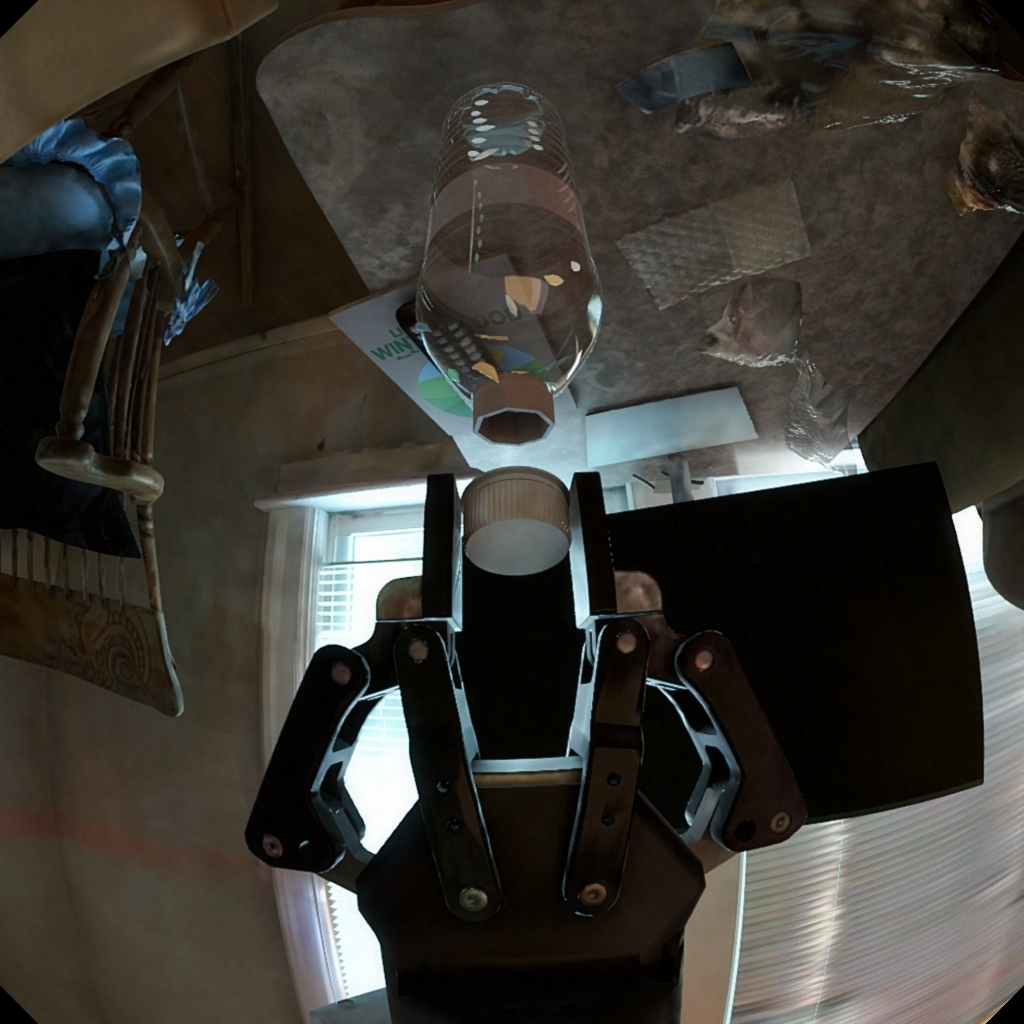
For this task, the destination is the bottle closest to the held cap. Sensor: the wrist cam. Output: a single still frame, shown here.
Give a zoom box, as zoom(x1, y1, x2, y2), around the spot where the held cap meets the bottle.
zoom(400, 410, 650, 660)
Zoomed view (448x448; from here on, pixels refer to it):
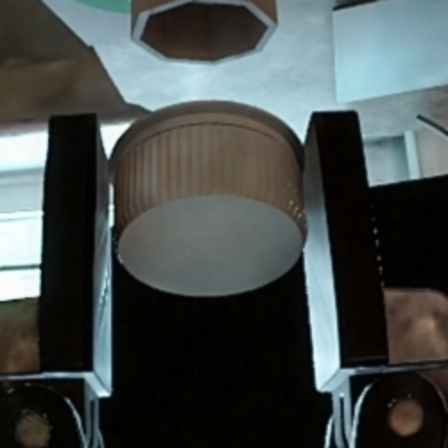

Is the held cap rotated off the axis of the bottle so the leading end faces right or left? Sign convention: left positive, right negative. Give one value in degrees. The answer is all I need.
+0.5

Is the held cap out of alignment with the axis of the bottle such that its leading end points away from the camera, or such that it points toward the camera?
Away

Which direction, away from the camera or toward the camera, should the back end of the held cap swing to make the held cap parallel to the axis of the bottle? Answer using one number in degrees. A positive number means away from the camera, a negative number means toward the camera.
+18.8

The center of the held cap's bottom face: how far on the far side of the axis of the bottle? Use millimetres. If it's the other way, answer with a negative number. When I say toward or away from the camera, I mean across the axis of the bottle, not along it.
+0.6

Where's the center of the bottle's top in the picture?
[203, 33]

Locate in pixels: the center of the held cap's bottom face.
[206, 165]

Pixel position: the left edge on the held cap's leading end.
[108, 169]

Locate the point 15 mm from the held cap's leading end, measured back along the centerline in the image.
[210, 246]

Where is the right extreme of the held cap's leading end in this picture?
[305, 161]

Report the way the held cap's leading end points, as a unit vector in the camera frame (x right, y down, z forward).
[-0.03, -0.79, 0.61]

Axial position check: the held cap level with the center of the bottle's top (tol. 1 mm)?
No

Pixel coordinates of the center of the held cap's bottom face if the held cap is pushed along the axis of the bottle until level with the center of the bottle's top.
[202, 35]

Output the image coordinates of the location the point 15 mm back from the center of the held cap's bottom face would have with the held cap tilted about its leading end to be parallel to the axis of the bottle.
[209, 259]
